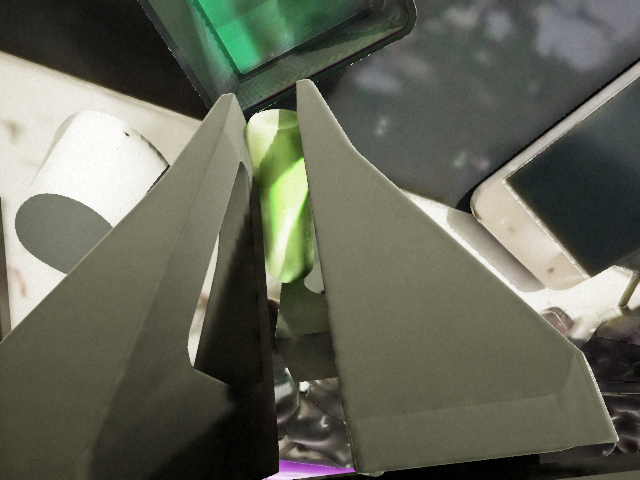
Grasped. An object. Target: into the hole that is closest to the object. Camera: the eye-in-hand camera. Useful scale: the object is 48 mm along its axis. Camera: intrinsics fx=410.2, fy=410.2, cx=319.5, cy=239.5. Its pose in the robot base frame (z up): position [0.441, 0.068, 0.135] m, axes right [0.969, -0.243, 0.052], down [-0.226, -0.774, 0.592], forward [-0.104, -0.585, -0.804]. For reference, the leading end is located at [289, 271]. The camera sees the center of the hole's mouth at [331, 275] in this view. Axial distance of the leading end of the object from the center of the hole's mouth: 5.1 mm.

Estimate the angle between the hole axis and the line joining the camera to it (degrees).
49°
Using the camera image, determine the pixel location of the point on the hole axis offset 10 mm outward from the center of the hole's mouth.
[323, 250]
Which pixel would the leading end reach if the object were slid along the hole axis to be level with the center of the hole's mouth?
[294, 284]
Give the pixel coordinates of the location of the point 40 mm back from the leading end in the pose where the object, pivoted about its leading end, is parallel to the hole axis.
[241, 149]
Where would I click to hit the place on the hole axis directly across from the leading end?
[327, 263]
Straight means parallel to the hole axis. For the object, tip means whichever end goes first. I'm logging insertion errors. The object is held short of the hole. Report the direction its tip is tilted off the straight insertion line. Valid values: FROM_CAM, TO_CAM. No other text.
FROM_CAM
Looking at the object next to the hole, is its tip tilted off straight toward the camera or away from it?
Its tip is tilted off away from the camera.
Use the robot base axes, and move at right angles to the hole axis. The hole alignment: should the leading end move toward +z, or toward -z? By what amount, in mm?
0.0 mm
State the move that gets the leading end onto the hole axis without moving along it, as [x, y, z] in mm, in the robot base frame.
[11.5, 0.0, 0.0]
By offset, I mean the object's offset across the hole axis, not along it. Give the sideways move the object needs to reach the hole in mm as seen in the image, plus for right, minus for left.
+11.3 mm
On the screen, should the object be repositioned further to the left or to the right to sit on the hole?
It should be repositioned further to the right.
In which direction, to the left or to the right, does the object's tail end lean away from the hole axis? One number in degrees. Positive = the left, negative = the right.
-12
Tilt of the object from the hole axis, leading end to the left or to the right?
Left
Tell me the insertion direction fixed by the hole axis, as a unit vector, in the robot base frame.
[0.00, -1.00, 0.00]
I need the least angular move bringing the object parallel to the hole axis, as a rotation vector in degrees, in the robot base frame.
[-4, 0, 13]
